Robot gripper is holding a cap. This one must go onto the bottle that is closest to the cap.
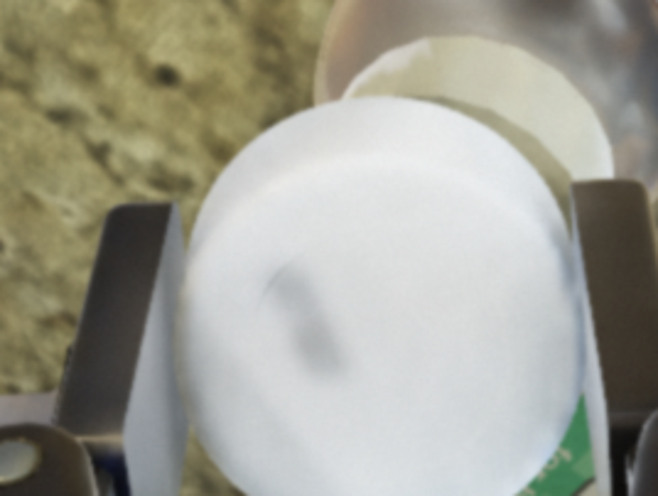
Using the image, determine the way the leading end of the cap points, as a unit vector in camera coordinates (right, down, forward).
[0.04, -0.20, 0.98]
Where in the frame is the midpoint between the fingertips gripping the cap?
(379, 267)
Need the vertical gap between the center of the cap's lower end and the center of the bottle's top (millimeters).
13.7
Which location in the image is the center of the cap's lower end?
(379, 284)
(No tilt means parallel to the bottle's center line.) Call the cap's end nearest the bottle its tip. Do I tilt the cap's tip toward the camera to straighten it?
Yes.
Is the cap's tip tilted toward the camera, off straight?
No.
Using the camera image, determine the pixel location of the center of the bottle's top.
(439, 236)
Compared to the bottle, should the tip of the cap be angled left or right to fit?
Right.
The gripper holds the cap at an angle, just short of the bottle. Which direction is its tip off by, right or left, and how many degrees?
Left, 8.8 degrees
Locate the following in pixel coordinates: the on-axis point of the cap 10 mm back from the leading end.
(379, 320)
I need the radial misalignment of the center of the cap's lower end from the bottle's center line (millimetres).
3.7
